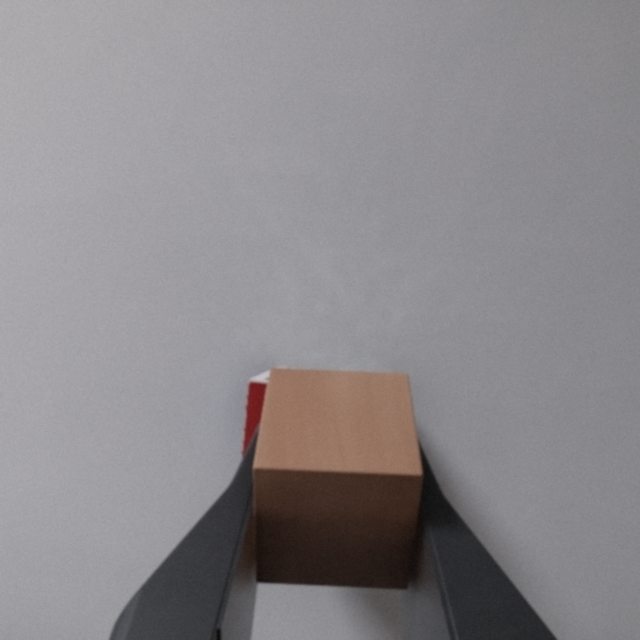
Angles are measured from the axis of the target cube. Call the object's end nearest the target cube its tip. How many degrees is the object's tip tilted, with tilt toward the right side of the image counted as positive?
-8°

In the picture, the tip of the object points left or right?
left

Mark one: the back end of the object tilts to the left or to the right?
right

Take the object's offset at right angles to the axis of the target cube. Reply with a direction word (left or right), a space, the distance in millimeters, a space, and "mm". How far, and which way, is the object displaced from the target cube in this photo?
right 13 mm

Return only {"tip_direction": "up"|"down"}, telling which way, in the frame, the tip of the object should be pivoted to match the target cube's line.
{"tip_direction": "down"}

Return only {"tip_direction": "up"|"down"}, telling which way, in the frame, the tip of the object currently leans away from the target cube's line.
{"tip_direction": "up"}

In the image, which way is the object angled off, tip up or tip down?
Tip up

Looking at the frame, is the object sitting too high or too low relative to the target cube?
Too high
